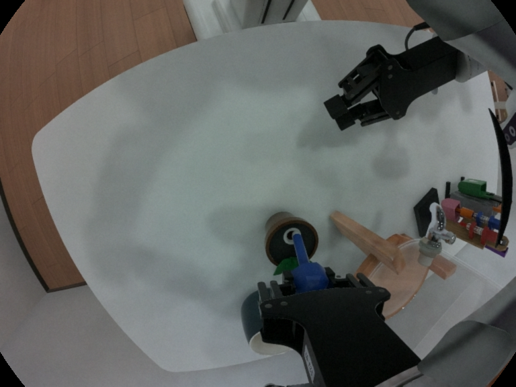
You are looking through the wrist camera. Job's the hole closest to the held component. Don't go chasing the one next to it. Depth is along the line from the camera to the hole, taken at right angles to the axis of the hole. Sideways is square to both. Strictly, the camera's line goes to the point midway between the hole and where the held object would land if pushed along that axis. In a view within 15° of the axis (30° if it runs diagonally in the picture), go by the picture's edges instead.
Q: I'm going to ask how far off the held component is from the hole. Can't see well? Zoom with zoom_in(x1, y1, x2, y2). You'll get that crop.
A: zoom_in(240, 180, 340, 280)
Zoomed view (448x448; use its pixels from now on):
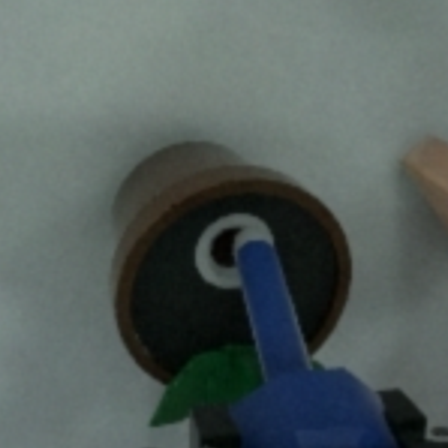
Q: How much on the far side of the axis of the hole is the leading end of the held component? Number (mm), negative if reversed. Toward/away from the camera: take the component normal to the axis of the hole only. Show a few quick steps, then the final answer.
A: Leading end at [250, 239], hole at [234, 251]
Gap along the axis ≈ 3.0 mm
Pushed straight in, it lands at [247, 235]
Its miss has a component of 6.5 px nearer to the camera
Scale that way ≈ 3.19 px/mm
Offset = 6.5 / 3.19 = 2.0 mm
So: -2.0
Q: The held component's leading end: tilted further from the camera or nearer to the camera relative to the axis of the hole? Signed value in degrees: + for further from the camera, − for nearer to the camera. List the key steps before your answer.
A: Leading end at [250, 239]
50 mm back along its center line: [287, 371]
If it were straight, that would be at [317, 331]
The difference has a component of 19.1 px further from the camera
At about 3.5 px/mm, that's 19.1 / 3.5 = 5.5 mm
Its back end leans asin(5.5 / 50) = 6° that way, so its leading end points nearer to the camera
So: -6
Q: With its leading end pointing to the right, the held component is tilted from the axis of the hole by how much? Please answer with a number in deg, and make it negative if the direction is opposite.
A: 12
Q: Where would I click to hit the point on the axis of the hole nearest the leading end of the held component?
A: [238, 256]
